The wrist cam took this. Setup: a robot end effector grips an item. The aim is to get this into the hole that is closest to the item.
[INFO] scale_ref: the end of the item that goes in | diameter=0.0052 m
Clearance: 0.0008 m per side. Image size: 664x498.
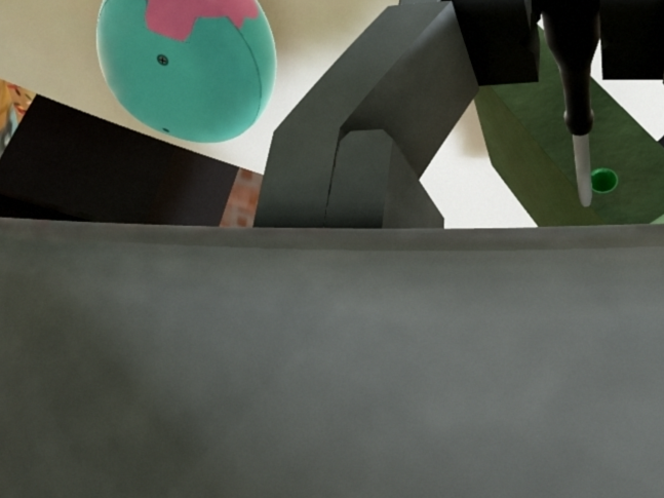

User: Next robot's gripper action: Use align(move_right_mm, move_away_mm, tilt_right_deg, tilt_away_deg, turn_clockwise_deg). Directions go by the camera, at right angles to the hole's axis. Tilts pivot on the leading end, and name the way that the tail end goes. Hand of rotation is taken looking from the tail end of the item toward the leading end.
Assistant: align(4.4, 7.2, 0, 8, 0)
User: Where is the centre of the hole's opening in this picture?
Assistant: (602, 180)
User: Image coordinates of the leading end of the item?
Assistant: (586, 205)
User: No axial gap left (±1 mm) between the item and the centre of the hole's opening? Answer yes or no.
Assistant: yes
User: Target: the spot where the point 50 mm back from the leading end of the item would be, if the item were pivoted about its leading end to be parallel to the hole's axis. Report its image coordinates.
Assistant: (574, 51)
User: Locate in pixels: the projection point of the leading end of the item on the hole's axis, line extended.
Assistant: (602, 180)
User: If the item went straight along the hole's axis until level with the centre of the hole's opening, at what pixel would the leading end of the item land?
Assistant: (586, 205)
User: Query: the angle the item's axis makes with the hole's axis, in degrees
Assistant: 8°
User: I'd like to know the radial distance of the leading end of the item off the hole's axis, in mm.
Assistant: 8.4 mm
